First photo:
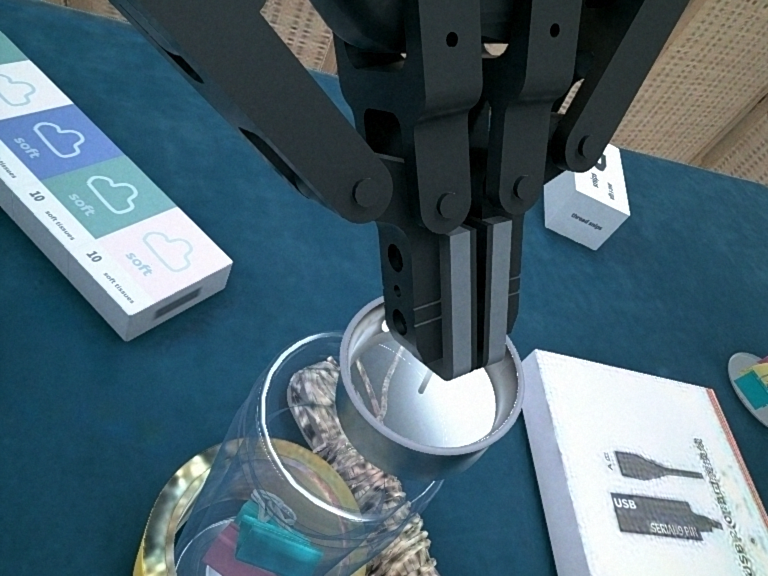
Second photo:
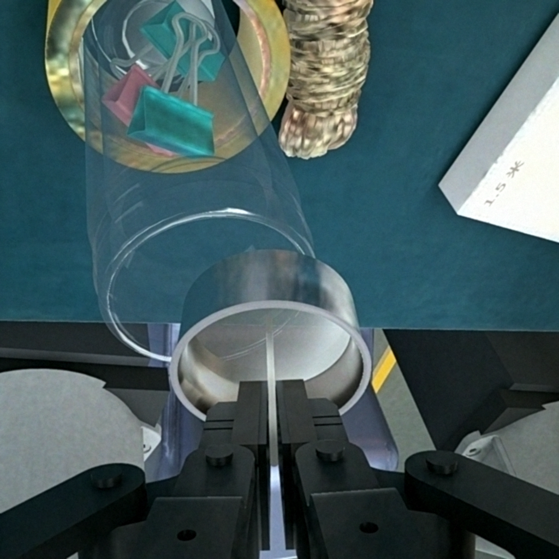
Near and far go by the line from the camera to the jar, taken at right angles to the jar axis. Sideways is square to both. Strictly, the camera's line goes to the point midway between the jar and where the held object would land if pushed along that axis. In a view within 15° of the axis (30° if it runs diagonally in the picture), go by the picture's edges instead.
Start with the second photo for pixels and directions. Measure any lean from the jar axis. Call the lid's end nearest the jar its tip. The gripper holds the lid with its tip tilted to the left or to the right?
The tip is tilted to the right.
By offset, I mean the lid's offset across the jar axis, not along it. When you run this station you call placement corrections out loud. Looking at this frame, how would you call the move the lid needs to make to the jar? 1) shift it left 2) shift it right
1
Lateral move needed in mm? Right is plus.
-14 mm
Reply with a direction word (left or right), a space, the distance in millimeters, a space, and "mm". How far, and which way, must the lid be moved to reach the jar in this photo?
left 14 mm
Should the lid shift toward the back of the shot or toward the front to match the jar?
Toward the front
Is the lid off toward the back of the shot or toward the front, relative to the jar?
Toward the back
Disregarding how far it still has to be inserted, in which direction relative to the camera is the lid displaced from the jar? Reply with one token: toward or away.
away
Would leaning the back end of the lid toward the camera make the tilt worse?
Yes
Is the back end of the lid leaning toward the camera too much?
Yes
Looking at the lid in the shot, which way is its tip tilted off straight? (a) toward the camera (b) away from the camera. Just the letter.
b
